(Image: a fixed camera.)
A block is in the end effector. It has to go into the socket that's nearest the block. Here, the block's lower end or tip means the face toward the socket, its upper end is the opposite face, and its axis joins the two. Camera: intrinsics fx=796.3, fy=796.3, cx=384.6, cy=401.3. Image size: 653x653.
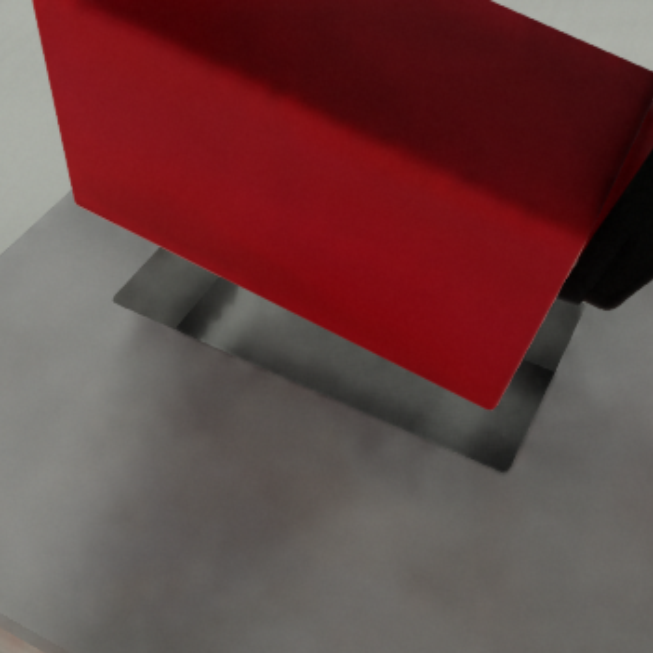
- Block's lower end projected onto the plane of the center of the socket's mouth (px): (333, 306)
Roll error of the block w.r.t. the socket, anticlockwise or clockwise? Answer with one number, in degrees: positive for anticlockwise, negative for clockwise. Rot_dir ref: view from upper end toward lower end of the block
+1
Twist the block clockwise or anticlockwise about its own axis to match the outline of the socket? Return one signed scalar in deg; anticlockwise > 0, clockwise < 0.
-1
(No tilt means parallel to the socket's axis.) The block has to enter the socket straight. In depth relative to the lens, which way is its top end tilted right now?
Toward the lens
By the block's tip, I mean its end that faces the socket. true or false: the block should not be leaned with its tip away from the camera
true
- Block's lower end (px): (330, 235)
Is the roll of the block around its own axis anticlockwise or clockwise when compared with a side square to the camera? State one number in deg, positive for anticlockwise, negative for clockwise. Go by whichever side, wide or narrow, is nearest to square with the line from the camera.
-21
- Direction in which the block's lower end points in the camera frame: [-0.17, 0.53, 0.83]
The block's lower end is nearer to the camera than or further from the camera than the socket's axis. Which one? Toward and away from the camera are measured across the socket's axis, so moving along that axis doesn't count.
Nearer
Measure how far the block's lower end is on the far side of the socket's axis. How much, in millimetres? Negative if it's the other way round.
-1
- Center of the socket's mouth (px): (351, 302)
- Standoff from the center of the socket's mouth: 12 mm
